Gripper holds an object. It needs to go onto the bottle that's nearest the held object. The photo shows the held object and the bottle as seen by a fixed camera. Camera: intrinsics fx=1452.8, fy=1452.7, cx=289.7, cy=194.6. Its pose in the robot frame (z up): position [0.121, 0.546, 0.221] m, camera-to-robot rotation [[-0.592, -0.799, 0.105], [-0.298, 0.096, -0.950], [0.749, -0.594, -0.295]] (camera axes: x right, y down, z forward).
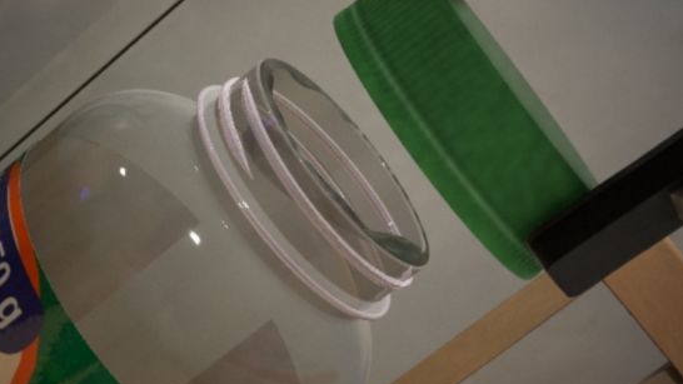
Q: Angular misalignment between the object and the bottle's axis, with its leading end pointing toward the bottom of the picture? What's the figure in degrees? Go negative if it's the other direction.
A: -2

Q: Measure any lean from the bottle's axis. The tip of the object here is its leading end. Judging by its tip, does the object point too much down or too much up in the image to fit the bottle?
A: up

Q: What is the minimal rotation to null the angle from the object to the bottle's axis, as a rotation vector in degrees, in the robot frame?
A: [-4, 1, 0]

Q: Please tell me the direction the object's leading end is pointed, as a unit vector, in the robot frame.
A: [0.02, 0.08, -1.00]

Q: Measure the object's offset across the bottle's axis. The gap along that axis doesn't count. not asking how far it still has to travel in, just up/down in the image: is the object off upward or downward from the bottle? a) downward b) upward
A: a

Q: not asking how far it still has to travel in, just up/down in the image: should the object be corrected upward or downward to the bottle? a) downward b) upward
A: b

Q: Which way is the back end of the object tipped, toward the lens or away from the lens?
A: Away from the lens

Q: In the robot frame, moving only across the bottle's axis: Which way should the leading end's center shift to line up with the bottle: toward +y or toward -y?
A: -y

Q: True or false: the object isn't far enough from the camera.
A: True

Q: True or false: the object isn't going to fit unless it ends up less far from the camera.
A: False

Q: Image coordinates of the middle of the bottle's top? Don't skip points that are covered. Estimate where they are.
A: (346, 160)

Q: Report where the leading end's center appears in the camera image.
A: (432, 147)

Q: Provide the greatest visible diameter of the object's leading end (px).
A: 327 px

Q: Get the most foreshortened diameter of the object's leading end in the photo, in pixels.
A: 42 px

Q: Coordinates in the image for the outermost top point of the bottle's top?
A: (265, 56)

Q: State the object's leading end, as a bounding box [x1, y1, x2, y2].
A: [332, 16, 530, 281]

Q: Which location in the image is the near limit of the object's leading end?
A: (416, 163)

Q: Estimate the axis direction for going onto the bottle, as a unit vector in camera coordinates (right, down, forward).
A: [-0.75, 0.59, 0.29]

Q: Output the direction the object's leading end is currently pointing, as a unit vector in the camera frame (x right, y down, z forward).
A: [-0.78, 0.58, 0.22]

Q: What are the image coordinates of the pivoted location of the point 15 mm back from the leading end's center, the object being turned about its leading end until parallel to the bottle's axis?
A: (498, 95)

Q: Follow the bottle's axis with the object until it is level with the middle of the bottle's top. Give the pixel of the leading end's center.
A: (368, 196)

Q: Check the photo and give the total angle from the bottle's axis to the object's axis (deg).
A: 5°
